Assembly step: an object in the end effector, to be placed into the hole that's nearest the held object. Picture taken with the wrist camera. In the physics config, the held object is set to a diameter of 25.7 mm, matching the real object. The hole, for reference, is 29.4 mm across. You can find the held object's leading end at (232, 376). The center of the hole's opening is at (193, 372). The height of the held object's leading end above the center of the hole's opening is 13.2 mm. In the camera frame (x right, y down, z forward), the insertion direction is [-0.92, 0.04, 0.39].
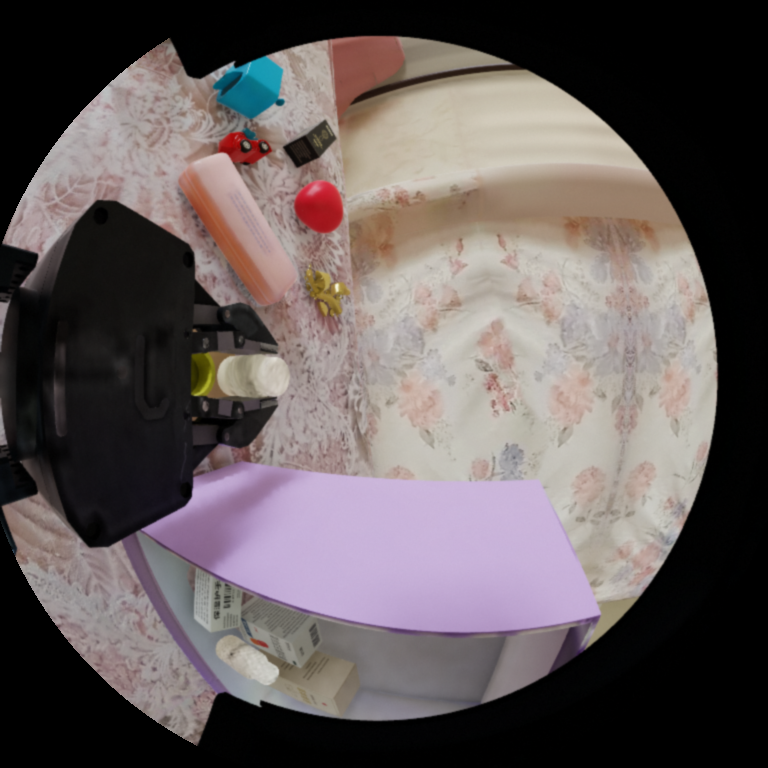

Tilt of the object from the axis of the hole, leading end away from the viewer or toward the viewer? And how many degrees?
1 degree away
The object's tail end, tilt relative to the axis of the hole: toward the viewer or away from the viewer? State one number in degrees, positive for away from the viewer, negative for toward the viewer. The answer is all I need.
-1
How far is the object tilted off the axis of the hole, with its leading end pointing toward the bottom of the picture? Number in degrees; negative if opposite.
-4
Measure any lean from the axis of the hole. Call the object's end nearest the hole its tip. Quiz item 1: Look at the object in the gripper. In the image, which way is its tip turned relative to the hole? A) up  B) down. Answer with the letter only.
A
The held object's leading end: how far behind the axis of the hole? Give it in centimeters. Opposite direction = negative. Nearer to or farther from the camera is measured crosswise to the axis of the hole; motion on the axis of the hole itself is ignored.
2.23
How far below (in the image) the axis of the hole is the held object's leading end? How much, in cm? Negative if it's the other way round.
0.55
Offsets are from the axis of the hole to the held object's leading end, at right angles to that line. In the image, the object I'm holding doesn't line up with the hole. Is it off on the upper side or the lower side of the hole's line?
lower
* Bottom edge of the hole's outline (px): (196, 395)
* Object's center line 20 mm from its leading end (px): (250, 376)
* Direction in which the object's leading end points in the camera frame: [-0.92, -0.03, 0.40]
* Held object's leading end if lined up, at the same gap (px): (203, 370)
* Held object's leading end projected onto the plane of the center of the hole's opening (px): (221, 377)
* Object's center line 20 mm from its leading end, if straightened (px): (251, 374)
